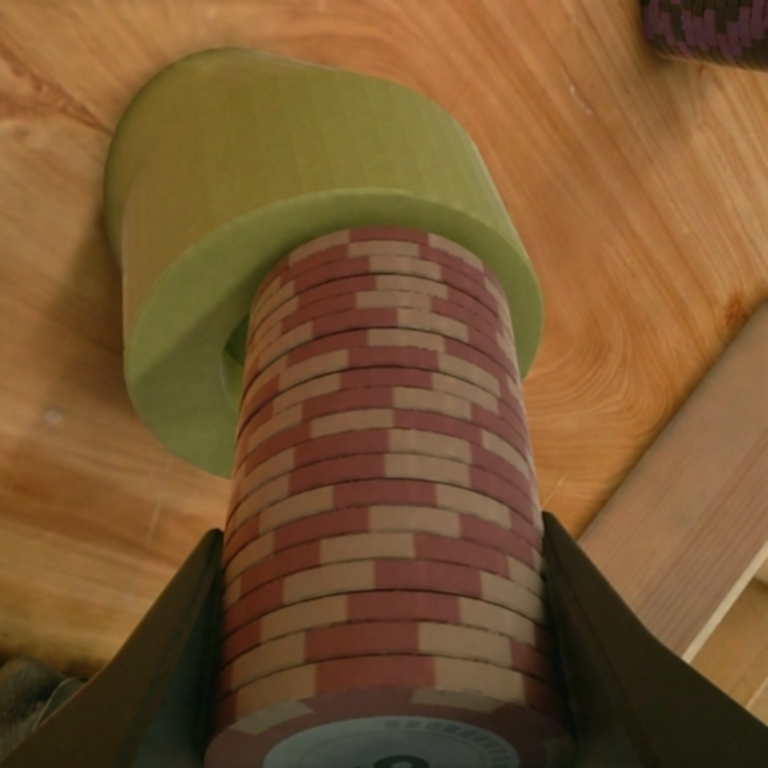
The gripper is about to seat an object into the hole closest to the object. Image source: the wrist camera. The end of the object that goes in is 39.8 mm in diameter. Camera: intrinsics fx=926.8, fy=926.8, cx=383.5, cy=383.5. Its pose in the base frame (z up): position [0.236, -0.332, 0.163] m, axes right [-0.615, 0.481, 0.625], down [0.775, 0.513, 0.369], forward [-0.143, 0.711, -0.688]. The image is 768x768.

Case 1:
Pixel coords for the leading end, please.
[379, 328]
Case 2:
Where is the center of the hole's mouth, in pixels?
[342, 365]
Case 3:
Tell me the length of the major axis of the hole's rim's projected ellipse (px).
243
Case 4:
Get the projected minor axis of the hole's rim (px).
167
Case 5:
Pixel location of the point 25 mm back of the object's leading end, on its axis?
[383, 457]
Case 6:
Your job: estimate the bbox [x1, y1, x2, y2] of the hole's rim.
[219, 270, 460, 443]
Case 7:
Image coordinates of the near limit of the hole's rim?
[317, 275]
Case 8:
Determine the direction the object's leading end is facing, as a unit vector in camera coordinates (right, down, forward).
[-0.02, -0.74, 0.68]
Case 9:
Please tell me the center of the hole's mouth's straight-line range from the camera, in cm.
15.7 cm
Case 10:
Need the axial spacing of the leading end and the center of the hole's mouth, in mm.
7
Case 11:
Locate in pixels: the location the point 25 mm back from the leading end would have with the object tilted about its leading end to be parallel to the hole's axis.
[415, 455]
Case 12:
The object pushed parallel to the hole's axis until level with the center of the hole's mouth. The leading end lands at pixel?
[371, 297]
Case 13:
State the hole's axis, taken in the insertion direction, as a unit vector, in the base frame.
[-0.54, 0.00, -0.84]
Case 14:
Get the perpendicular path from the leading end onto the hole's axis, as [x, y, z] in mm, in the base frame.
[9.8, 10.1, -6.2]
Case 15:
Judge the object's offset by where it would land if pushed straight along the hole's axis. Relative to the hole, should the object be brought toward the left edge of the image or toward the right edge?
It should be brought toward the left edge.
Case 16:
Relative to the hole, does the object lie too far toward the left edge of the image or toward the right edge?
It lies too far toward the right edge.
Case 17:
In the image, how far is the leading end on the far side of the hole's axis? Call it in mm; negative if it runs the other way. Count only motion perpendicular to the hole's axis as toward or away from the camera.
-14
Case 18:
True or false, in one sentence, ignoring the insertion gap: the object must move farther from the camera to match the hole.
True, it must move farther from the camera.
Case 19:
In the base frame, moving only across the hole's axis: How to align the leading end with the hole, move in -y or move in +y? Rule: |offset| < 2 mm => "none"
+y
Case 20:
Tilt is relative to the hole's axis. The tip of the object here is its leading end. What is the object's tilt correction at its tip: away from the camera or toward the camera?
The tip needs 2° toward the camera.
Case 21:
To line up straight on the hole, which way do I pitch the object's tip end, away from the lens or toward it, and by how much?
Toward the lens, 2°
